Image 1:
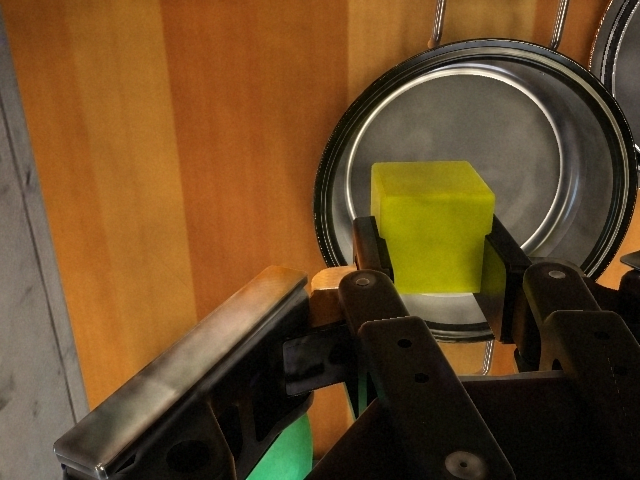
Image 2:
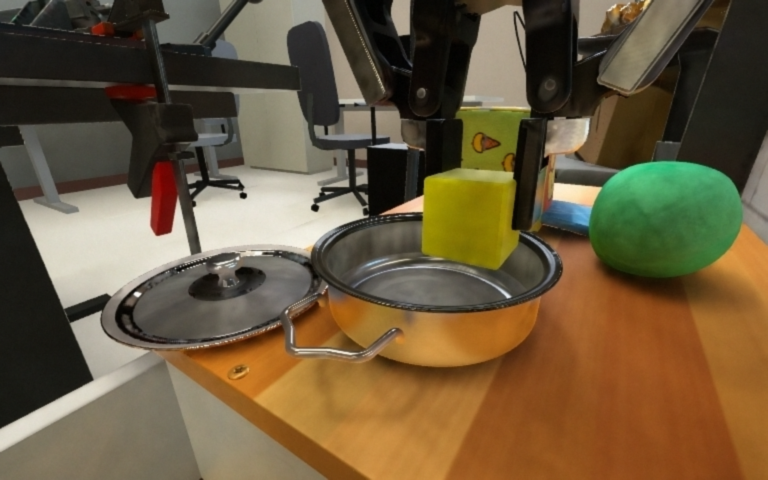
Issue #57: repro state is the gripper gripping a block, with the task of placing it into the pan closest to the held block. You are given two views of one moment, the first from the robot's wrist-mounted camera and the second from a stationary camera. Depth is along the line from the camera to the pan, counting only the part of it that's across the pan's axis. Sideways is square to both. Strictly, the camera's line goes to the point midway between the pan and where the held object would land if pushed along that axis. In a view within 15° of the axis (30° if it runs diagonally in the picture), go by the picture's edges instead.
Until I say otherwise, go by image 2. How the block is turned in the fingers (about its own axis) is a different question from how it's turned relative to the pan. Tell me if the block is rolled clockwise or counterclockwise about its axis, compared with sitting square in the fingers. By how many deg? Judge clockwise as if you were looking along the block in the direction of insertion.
clockwise, 1.2°
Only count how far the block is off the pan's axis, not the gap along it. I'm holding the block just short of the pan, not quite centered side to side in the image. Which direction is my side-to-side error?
Rightward.
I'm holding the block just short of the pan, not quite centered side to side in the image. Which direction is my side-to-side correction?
Leftward.
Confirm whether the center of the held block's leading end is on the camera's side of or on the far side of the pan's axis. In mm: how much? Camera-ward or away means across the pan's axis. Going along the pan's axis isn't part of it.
camera's side, 8 mm
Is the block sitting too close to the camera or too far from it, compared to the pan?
Too close
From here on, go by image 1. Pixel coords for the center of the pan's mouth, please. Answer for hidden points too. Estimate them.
(473, 207)
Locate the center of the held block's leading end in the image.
(417, 206)
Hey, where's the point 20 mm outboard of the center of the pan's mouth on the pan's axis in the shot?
(490, 232)
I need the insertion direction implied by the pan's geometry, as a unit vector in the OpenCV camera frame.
[0.01, -0.40, 0.92]
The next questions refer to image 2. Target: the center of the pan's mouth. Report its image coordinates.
(431, 245)
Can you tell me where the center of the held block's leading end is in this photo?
(470, 250)
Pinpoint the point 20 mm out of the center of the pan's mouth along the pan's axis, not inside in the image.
(433, 199)
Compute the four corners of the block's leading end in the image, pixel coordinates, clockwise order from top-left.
(420, 254), (450, 234), (518, 246), (497, 272)
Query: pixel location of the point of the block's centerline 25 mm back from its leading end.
(476, 187)
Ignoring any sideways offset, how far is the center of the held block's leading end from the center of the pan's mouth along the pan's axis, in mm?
2 mm
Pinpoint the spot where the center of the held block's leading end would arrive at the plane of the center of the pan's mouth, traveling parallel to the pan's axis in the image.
(470, 255)
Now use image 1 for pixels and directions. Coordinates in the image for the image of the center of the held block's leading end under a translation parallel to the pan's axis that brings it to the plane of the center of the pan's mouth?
(416, 203)
